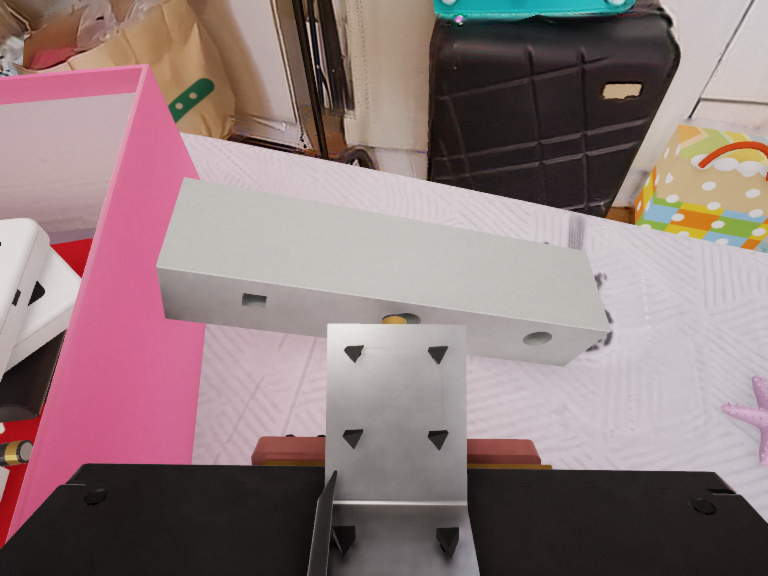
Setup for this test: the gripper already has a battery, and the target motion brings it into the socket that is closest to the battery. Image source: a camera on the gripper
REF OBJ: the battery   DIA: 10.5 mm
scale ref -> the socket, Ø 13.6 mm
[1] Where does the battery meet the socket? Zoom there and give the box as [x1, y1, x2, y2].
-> [330, 270, 430, 370]
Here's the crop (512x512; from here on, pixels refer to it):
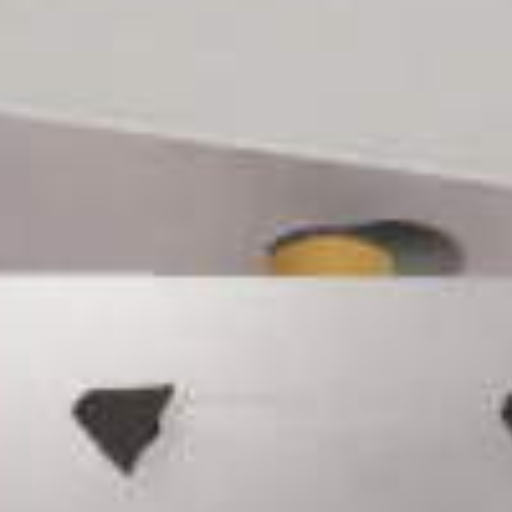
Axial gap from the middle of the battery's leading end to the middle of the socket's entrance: 5 mm
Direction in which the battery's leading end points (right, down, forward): [0.00, -0.85, 0.53]
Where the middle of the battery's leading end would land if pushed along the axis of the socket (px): (326, 204)
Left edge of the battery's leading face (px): (264, 254)
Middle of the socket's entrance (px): (386, 262)
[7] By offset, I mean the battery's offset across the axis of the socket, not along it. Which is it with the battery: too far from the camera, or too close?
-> Too close to the camera, 10 mm.
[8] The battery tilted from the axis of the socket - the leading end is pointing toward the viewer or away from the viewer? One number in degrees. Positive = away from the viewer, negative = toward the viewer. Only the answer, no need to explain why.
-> -3
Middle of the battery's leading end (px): (327, 253)
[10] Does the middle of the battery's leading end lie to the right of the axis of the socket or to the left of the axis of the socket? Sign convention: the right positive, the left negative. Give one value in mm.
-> -5
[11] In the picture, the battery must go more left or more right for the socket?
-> More right
